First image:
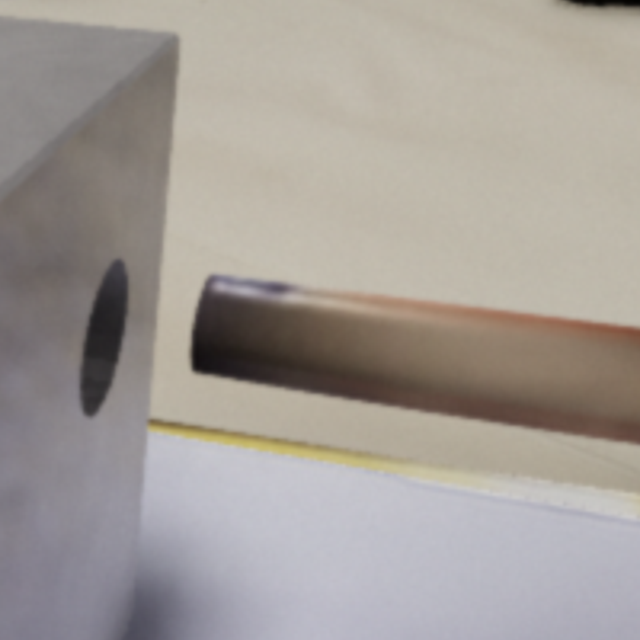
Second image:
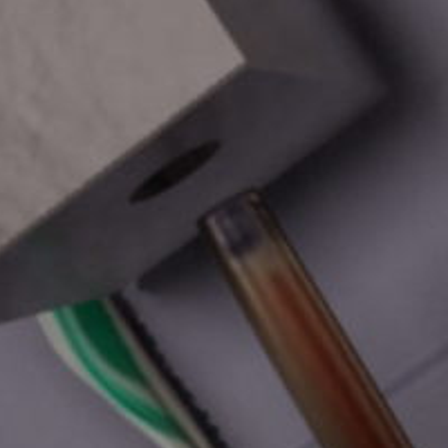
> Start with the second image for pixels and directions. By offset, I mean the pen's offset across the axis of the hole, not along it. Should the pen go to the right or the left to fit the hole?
It should go to the left.

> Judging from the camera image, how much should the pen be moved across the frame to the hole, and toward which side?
3.1 mm toward the left

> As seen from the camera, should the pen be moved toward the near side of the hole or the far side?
far

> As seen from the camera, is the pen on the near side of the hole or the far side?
near

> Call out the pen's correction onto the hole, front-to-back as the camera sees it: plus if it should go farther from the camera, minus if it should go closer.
+2.4 mm

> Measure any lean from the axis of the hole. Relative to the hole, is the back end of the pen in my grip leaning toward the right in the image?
No

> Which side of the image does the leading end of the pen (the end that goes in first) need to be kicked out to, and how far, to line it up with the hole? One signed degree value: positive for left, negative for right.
2°

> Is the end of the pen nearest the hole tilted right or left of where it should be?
right
